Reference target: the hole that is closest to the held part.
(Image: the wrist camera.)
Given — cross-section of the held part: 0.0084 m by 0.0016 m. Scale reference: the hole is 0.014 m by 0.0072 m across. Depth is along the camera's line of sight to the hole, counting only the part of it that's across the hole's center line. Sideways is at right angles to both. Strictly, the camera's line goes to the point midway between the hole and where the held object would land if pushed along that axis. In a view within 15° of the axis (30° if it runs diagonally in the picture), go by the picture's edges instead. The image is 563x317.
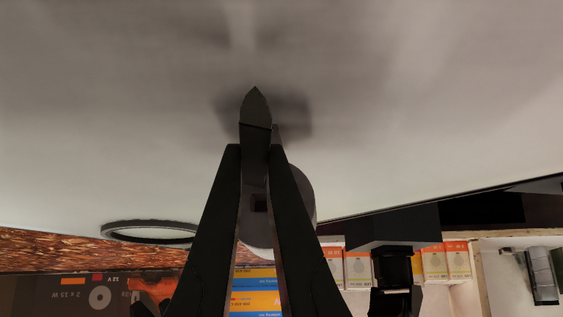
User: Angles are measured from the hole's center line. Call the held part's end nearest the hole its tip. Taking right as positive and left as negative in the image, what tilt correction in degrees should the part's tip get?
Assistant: 7°

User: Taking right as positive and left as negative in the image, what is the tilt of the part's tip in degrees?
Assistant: -7°

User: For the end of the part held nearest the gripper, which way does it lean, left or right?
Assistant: right

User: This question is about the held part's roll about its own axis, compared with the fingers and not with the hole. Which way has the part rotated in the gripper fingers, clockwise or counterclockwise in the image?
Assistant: Clockwise

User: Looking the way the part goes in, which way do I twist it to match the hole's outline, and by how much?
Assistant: Counterclockwise, 12°

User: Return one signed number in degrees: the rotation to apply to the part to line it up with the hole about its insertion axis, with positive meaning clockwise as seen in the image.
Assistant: -12

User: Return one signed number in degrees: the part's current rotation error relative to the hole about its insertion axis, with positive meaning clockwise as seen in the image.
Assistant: 12

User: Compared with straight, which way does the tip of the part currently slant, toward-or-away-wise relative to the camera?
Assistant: Away from the camera

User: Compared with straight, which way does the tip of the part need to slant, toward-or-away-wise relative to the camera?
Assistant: Toward the camera

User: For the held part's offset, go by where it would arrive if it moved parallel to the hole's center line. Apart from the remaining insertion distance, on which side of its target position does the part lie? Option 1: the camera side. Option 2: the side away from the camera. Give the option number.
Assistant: 2

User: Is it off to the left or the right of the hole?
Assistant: left

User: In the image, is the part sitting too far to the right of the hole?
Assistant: No
